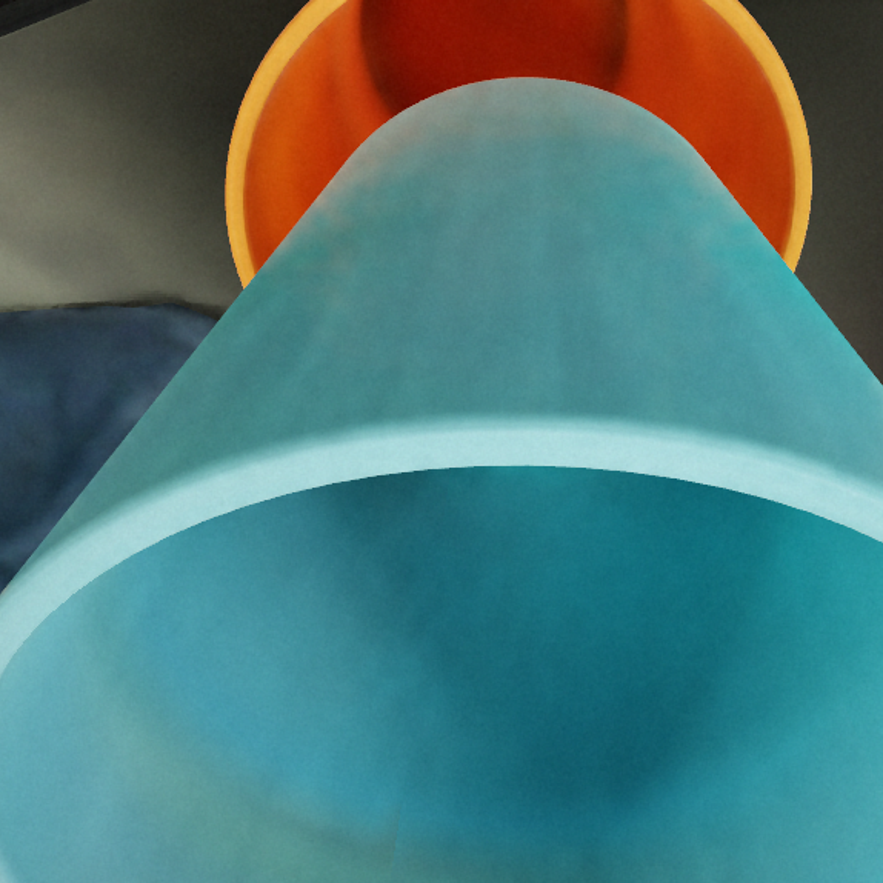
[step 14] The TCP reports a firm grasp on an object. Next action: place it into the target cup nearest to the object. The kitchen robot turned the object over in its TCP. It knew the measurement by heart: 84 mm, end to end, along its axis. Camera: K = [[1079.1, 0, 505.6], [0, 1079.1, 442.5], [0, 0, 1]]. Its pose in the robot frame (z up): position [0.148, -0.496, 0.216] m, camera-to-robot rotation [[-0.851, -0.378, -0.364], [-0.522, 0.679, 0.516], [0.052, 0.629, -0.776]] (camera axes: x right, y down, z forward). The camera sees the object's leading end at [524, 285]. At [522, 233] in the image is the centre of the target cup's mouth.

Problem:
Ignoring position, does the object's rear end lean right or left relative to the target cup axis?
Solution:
Left

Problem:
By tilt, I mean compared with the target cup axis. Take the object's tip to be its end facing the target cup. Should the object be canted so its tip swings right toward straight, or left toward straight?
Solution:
Left

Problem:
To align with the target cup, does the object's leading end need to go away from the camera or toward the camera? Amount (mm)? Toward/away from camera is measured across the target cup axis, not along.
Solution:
Toward, 2.8 mm

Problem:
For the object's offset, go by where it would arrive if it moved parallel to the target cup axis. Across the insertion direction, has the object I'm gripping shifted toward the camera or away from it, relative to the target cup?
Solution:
It has shifted away from the camera.

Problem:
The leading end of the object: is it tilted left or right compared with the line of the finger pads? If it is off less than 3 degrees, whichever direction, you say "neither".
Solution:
neither

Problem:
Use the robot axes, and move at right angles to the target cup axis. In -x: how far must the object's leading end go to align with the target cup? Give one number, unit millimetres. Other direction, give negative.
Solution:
-1.3

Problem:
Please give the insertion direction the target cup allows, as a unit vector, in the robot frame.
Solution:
[0.00, 0.00, -1.00]

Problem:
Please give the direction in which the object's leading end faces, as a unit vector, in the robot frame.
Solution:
[-0.07, -0.01, -1.00]

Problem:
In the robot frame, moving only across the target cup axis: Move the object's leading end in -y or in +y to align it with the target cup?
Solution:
-y

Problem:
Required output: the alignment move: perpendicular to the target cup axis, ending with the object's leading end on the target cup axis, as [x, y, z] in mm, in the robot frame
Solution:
[1.3, -2.6, 0.0]

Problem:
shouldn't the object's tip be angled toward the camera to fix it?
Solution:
yes

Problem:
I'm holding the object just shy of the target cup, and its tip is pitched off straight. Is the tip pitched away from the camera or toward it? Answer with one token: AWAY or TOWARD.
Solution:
AWAY

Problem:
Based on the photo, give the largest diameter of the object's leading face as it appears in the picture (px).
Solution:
426 px

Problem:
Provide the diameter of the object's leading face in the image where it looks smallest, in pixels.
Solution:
377 px

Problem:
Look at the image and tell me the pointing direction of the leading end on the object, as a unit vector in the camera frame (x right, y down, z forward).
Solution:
[0.02, -0.61, 0.79]

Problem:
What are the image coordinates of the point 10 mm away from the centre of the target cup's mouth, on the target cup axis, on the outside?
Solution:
[527, 270]

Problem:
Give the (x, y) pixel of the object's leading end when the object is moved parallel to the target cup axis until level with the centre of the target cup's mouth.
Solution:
[520, 252]
